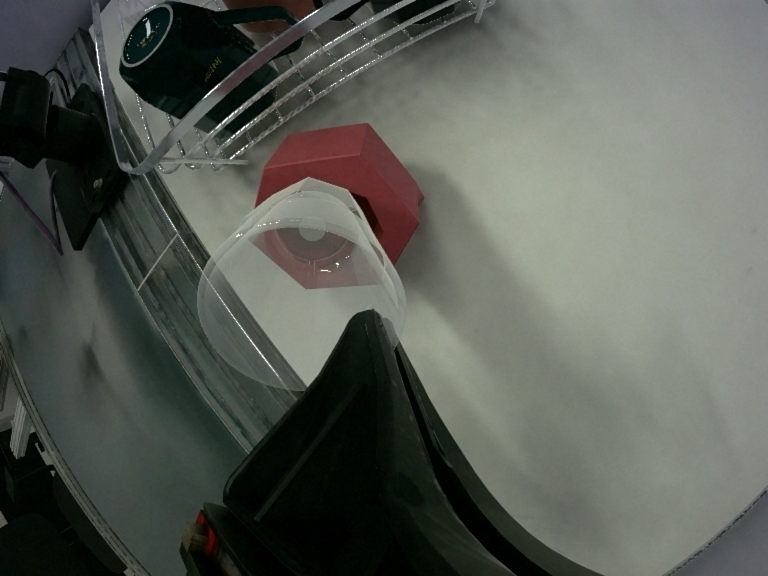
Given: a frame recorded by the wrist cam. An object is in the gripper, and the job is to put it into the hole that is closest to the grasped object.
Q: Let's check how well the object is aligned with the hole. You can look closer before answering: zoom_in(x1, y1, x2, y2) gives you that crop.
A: zoom_in(130, 80, 550, 500)
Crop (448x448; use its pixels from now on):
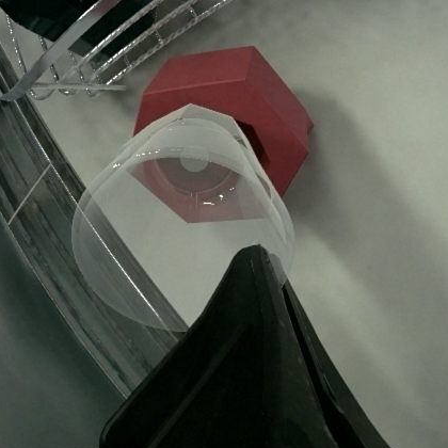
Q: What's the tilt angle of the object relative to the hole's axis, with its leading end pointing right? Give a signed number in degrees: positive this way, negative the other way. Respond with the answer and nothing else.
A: -4
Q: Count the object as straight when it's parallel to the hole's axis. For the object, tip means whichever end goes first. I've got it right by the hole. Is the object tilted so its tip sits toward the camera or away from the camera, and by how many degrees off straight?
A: Tip away from the camera, 13°
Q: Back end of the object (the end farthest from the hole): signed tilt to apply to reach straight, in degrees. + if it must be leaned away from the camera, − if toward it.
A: 13°
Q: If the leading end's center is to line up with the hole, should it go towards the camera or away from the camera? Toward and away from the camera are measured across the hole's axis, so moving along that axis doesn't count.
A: away
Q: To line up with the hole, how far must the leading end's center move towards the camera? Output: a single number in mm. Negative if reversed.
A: -8.2
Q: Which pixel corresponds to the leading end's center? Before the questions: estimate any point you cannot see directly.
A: (194, 156)
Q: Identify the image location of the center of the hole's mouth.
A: (211, 161)
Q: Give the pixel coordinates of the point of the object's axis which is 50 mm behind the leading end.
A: (186, 216)
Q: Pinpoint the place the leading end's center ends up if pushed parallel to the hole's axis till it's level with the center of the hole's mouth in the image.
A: (199, 143)
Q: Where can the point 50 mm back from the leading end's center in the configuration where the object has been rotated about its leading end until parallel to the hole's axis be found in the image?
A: (168, 238)
